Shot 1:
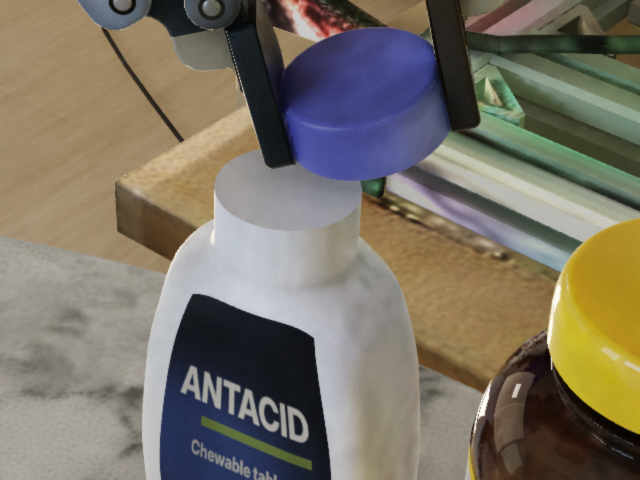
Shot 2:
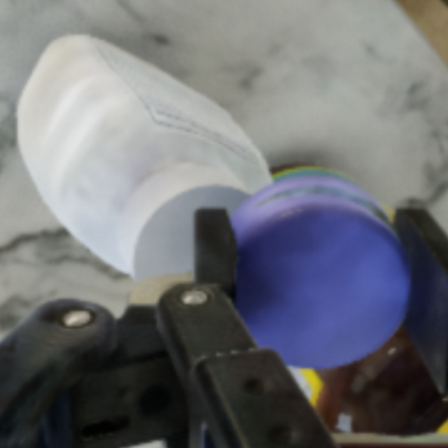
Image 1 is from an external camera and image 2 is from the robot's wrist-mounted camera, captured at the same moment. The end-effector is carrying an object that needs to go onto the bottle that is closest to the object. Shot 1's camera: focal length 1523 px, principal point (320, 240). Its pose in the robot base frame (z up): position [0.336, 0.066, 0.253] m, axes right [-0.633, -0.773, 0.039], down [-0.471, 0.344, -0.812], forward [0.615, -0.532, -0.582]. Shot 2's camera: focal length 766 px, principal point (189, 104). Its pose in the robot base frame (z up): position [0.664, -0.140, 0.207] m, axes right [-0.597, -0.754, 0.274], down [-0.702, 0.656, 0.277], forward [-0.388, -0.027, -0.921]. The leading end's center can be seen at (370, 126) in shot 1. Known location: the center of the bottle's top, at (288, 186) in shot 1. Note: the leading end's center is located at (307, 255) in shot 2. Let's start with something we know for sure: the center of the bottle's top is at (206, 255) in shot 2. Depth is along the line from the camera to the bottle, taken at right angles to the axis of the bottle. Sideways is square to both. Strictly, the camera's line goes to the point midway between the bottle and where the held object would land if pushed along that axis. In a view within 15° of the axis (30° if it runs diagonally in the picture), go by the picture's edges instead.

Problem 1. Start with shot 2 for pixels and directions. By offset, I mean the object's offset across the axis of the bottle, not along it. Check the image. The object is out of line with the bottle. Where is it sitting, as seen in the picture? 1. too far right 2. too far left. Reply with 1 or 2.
1
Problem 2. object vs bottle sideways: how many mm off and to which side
18 mm, right
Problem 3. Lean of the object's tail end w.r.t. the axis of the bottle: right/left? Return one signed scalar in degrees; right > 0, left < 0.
-16
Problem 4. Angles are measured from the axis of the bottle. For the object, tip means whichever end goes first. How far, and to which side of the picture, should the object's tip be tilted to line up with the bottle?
16° to the left
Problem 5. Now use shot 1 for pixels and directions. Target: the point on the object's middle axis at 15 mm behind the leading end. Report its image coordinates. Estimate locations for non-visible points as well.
(357, 75)
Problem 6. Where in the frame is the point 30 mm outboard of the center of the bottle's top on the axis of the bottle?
(291, 75)
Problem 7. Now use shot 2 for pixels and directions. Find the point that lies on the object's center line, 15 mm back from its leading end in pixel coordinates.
(319, 296)
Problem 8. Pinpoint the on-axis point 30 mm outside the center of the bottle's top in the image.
(251, 325)
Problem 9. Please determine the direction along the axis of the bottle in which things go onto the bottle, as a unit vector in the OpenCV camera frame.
[-0.27, -0.28, 0.92]
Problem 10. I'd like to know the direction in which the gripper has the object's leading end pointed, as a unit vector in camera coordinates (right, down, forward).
[-0.01, -0.38, 0.93]
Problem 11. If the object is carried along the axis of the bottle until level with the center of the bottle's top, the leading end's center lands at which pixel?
(282, 227)
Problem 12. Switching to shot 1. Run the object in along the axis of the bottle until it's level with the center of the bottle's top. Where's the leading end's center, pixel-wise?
(367, 177)
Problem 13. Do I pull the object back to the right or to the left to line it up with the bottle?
left
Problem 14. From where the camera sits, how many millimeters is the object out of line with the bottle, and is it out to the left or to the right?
19 mm, to the right
